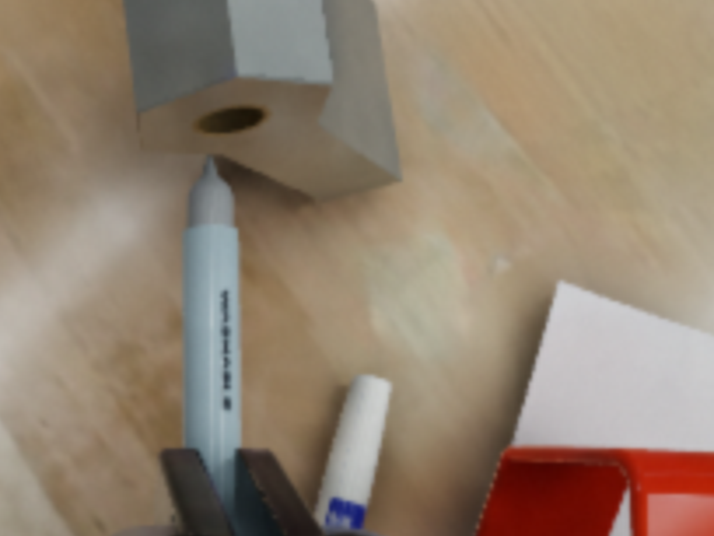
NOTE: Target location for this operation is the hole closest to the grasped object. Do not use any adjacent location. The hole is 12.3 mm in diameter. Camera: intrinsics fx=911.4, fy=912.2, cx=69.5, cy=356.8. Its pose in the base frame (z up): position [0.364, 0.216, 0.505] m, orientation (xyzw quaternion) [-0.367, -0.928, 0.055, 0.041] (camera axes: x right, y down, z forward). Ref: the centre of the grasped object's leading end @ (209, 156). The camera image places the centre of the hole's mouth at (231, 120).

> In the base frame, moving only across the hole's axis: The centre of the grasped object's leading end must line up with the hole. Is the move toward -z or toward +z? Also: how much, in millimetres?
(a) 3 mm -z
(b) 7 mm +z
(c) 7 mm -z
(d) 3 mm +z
b
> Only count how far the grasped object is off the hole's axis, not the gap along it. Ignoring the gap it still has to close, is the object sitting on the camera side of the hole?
No
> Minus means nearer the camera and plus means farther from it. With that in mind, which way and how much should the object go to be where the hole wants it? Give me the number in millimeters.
-6 mm
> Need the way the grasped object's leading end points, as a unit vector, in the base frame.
[-0.69, -0.72, 0.01]
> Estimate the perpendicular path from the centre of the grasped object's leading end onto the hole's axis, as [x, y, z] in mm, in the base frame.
[-2.6, 2.0, 7.0]
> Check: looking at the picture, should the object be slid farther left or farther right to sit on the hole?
Farther right
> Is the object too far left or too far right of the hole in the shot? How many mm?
Left, 5 mm
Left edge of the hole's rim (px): (197, 126)
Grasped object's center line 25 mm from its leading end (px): (210, 285)
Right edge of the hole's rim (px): (265, 114)
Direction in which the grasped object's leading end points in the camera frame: [0.01, -0.99, 0.12]
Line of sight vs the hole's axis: 69.6 deg
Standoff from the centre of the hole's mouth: 4 mm
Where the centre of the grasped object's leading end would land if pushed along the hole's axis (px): (206, 136)
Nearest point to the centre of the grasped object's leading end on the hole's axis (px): (233, 141)
